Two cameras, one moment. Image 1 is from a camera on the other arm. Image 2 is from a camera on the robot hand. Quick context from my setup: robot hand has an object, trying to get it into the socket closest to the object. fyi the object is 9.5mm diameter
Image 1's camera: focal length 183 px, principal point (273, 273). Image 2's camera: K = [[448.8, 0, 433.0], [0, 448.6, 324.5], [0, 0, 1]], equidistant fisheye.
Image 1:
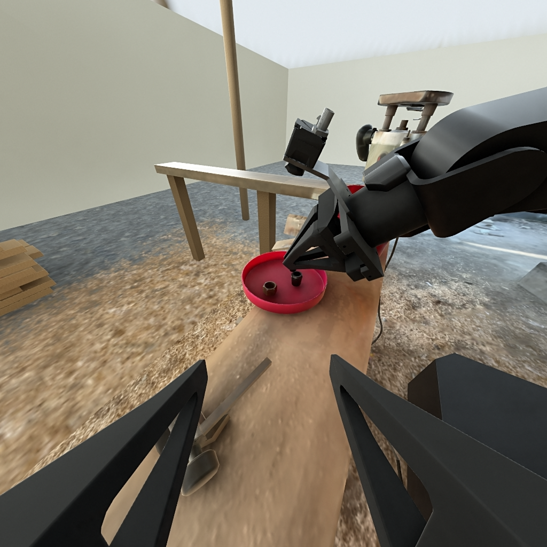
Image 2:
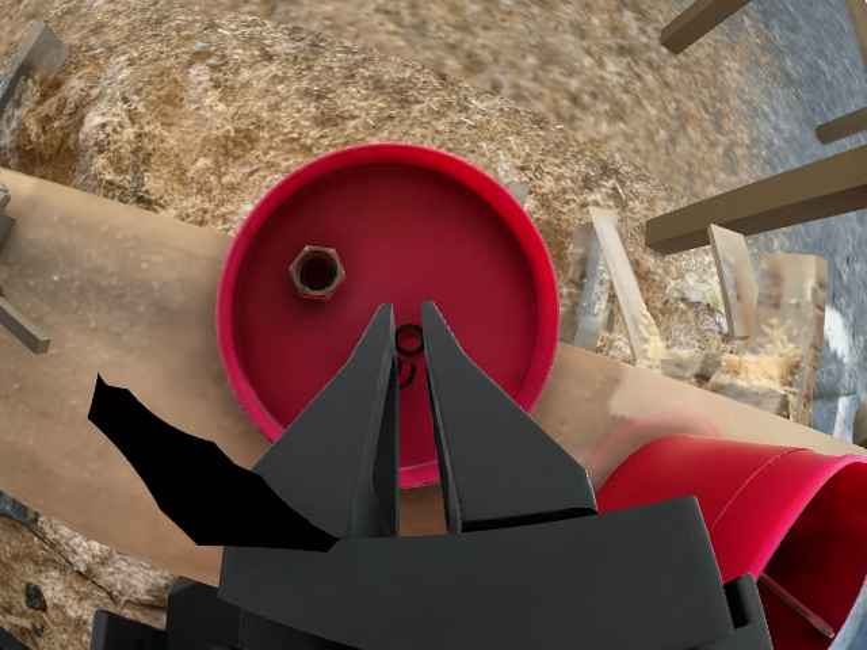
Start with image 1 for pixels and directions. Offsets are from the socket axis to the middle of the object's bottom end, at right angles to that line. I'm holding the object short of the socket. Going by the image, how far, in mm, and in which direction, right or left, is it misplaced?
6.0 mm, left
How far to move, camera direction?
5.8 mm toward the camera.
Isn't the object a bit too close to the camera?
No
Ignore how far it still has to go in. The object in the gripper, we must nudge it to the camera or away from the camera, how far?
To the camera, 5.8 mm.
